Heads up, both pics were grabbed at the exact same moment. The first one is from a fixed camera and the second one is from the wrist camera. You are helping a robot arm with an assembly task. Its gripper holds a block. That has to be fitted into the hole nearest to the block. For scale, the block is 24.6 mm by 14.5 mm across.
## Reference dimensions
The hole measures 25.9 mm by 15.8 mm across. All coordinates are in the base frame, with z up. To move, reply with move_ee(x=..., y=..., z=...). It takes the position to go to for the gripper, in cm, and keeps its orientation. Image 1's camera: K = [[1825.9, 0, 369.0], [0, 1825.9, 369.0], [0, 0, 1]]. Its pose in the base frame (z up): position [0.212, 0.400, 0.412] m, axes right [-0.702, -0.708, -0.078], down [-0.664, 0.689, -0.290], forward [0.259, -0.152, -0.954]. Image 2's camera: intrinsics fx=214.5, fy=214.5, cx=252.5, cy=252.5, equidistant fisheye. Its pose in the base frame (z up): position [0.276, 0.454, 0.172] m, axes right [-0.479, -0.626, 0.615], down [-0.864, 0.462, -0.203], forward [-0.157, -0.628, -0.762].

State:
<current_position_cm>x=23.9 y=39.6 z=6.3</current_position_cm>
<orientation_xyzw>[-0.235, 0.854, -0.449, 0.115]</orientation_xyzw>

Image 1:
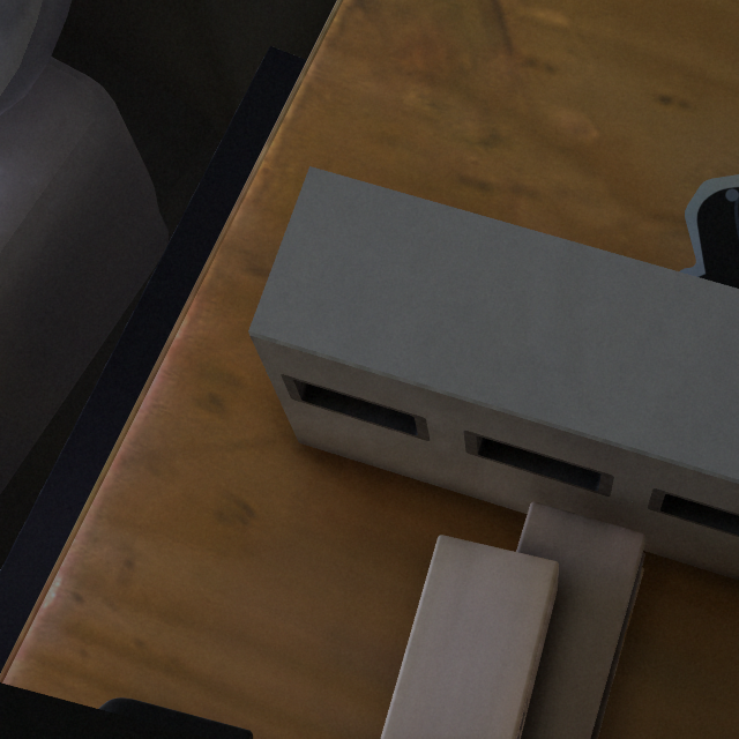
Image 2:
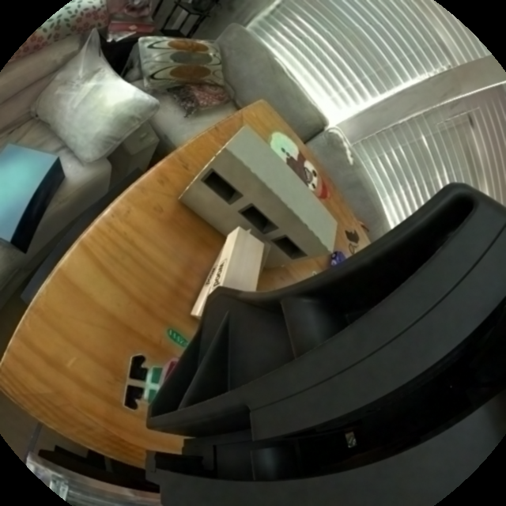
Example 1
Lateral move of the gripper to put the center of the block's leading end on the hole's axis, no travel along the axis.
move_ee(x=23.8, y=39.5, z=6.4)

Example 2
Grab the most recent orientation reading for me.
[-0.235, 0.854, -0.449, 0.115]
